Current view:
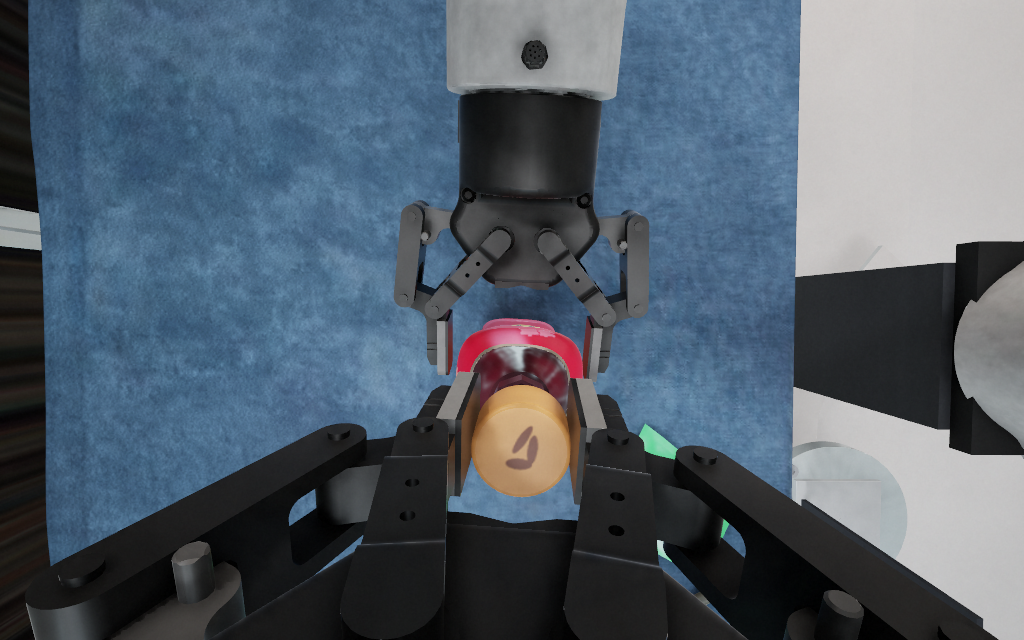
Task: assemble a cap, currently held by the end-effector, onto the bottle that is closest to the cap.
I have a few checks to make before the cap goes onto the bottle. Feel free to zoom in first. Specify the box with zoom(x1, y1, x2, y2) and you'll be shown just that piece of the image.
zoom(450, 360, 590, 500)
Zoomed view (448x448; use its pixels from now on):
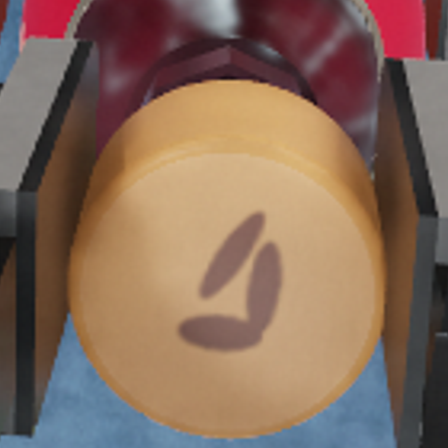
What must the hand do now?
Tilt the cap's rear end 7.3 degrees toward the top of the picture, pivoting on its leading end. Then guide it straight on.
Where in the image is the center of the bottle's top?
(224, 165)
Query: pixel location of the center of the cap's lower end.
(230, 220)
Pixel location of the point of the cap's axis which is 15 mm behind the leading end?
(227, 281)
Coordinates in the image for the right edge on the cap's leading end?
(378, 222)
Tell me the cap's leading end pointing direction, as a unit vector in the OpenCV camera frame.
[0.04, -0.16, 0.99]
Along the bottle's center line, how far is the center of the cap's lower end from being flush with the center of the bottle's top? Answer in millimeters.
Unclear when looking along the axis: about 22 to 42 mm. A look from the side would help.
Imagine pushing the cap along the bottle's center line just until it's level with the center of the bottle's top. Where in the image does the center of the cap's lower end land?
(227, 160)
